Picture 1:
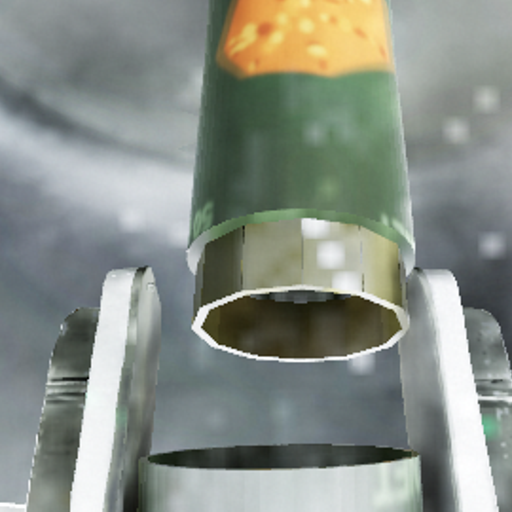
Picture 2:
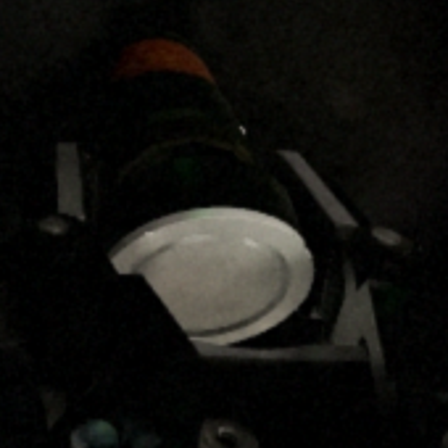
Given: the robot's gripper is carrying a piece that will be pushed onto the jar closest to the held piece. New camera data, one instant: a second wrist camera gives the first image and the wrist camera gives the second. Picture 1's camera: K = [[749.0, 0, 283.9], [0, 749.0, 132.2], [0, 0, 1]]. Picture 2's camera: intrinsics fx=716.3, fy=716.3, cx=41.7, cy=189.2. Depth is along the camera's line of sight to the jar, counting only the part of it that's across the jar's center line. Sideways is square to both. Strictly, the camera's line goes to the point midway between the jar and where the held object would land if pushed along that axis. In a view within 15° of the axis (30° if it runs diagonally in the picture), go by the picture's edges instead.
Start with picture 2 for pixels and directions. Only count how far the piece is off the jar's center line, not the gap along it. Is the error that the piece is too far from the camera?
No
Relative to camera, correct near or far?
Far
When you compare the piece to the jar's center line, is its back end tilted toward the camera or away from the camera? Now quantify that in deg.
15° away
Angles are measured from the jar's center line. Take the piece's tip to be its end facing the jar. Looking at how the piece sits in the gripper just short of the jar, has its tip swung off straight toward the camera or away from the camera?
Its tip has swung 15° toward the camera.
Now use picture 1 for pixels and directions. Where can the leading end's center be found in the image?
(279, 454)
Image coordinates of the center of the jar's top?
(301, 329)
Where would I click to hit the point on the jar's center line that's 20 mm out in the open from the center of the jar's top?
(301, 458)
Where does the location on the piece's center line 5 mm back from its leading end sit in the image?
(280, 493)
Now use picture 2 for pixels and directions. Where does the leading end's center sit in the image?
(190, 231)
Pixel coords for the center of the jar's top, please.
(186, 208)
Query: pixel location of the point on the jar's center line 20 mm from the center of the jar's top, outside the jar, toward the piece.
(202, 255)
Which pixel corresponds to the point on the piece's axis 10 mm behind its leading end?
(199, 269)
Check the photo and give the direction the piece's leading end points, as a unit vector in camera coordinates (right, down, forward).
[-0.01, -0.69, 0.73]
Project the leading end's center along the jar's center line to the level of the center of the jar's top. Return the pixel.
(175, 183)
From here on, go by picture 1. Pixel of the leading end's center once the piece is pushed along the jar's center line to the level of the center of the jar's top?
(282, 315)
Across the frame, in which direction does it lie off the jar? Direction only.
left
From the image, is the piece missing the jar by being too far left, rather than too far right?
Yes
